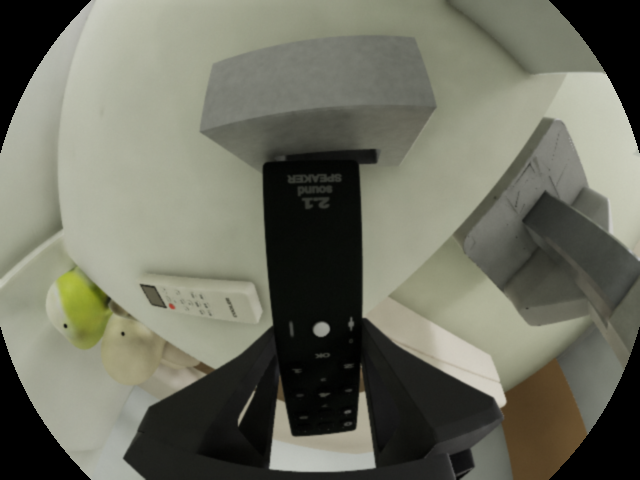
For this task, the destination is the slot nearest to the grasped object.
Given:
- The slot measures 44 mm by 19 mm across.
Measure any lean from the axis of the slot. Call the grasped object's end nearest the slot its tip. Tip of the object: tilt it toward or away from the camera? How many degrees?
Away, 5.4°

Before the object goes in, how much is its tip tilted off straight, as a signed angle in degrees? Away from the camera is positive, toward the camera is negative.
-5.4°

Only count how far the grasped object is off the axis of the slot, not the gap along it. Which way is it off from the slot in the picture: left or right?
Left

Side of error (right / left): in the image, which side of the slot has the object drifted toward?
Left

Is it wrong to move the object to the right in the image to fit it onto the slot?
No
